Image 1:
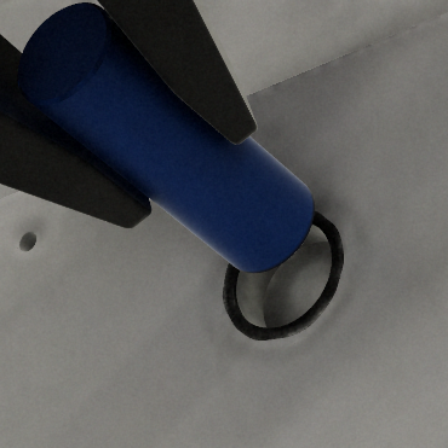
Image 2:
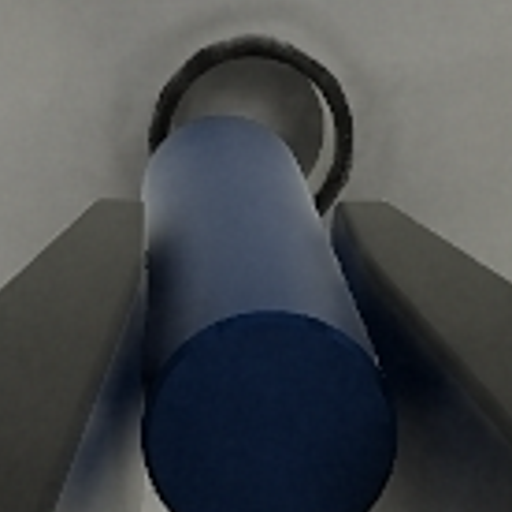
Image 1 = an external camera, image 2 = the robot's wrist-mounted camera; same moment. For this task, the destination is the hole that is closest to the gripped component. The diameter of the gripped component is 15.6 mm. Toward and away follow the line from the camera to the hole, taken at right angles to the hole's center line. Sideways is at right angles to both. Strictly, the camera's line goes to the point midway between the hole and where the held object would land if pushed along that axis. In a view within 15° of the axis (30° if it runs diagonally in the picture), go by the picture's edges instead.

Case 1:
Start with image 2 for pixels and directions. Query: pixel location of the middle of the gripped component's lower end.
(222, 193)

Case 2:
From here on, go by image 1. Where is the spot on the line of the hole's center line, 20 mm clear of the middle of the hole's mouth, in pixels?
(203, 217)

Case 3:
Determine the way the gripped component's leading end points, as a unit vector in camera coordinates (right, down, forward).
[0.57, 0.43, 0.70]

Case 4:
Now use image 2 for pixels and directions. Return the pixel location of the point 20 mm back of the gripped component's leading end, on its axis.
(237, 267)

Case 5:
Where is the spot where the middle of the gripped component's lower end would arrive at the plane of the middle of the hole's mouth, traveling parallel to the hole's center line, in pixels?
(218, 182)

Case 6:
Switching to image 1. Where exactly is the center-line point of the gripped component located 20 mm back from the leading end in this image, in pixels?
(190, 159)

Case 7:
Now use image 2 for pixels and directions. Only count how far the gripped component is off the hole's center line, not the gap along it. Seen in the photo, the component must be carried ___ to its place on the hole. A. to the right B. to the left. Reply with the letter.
A

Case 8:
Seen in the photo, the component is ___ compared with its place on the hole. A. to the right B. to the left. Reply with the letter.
B

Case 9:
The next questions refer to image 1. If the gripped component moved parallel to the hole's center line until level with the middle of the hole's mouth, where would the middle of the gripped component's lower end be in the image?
(289, 240)

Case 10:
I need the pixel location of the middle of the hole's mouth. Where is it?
(282, 273)

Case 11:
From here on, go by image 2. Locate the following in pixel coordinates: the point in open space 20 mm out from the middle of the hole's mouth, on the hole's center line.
(276, 185)

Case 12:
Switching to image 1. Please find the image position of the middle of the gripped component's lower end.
(271, 226)

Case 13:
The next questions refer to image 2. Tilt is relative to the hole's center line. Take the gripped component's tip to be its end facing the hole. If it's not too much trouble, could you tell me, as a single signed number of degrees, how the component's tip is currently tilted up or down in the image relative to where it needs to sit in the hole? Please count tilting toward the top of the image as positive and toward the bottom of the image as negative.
+4°

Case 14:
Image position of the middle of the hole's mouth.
(252, 141)

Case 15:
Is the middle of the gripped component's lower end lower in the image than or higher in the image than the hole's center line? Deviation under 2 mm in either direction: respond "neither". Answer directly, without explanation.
Lower

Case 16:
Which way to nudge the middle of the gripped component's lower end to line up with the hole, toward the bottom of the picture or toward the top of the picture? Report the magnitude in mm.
4 mm up
